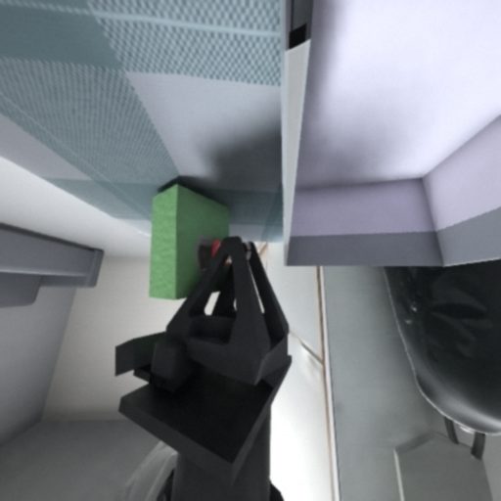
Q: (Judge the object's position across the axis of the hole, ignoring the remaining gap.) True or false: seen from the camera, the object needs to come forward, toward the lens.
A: True
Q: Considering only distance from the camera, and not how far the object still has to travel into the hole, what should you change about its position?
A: Move it closer to the camera
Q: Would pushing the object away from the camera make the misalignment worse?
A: Yes
